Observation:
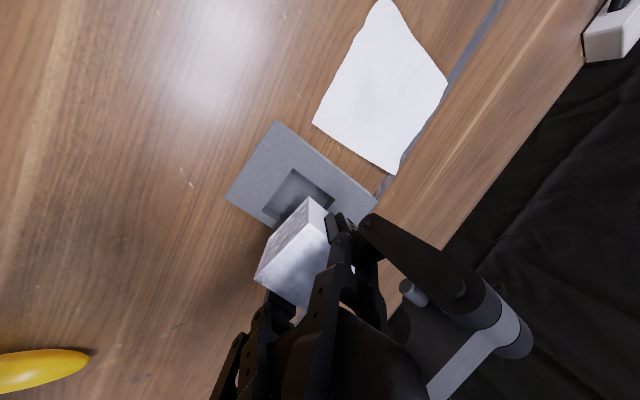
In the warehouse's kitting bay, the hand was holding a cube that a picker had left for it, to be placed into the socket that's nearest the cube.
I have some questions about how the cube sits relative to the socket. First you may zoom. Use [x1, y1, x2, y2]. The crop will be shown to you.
[220, 150, 410, 340]
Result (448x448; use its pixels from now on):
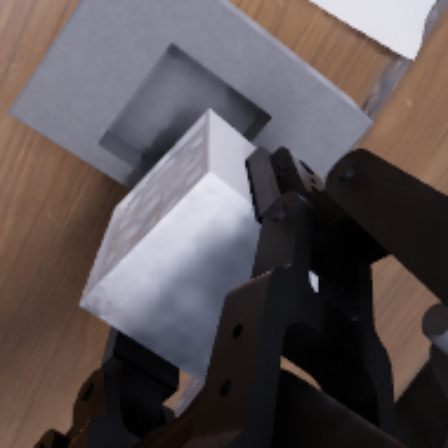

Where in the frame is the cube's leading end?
[212, 200]

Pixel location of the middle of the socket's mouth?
[184, 130]

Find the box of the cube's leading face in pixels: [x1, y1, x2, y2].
[114, 107, 309, 280]

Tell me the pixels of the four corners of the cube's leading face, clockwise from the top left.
[209, 107], [309, 192], [215, 280], [114, 208]

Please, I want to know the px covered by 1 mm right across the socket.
2.3

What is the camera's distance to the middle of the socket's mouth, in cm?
19.5 cm

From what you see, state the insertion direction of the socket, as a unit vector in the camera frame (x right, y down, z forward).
[-0.05, -0.35, 0.94]

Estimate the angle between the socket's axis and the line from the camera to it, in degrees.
22 degrees

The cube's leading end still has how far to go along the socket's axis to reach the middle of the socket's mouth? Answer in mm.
Unclear at this size: roughly 18 to 39 mm. A closer look would settle it.

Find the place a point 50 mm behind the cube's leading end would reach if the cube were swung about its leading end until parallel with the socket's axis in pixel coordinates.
[211, 294]

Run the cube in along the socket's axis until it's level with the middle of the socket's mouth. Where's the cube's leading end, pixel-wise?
[212, 164]

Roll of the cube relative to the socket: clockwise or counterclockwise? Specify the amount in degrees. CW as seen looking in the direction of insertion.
Clockwise, 5 degrees

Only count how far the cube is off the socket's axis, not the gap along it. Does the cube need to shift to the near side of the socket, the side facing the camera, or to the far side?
near

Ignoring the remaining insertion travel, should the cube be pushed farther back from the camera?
No.

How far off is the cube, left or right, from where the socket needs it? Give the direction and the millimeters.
13.2 mm right

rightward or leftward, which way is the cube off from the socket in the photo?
rightward

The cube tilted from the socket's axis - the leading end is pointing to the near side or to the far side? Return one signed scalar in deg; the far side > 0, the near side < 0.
1
